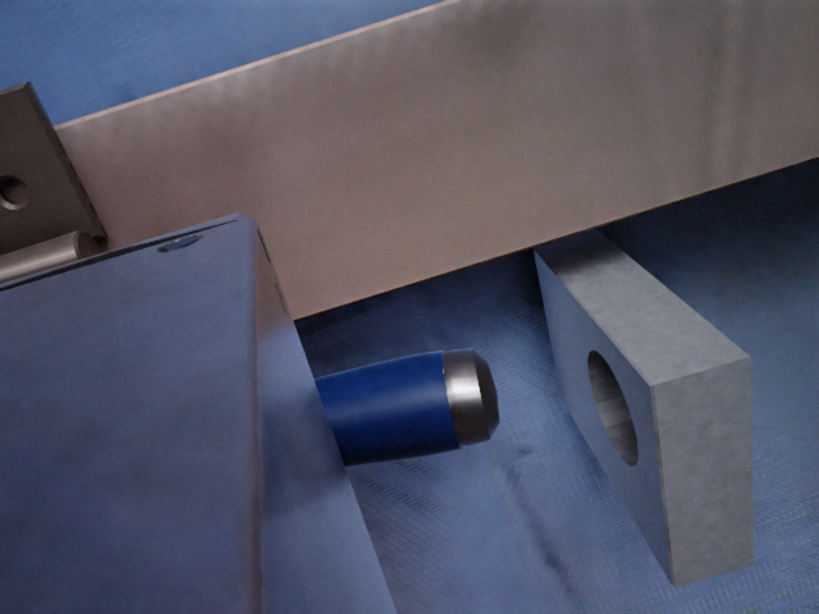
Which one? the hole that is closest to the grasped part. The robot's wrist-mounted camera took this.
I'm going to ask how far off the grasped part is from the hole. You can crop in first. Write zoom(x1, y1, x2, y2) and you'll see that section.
zoom(260, 110, 700, 550)
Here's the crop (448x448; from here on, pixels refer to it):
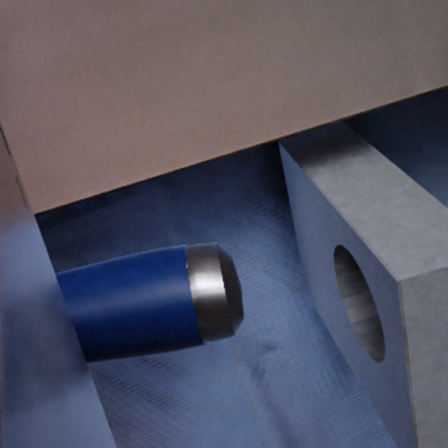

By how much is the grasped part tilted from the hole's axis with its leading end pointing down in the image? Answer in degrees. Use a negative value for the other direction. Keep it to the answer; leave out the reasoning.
6

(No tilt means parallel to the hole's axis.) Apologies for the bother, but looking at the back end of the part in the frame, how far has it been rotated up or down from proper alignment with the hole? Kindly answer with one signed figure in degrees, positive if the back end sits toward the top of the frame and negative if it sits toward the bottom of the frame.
+6°

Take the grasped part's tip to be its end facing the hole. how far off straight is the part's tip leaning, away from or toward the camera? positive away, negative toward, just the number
-5°
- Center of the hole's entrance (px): [357, 302]
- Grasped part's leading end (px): [241, 285]
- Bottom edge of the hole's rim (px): [378, 363]
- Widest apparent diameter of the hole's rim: 125 px
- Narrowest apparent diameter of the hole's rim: 30 px
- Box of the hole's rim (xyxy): [333, 245, 385, 362]
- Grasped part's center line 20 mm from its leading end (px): [166, 299]
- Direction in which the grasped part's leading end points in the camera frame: [0.97, -0.20, -0.12]
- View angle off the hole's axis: 76 degrees
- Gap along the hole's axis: 27.6 mm
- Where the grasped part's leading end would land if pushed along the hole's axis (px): [344, 255]
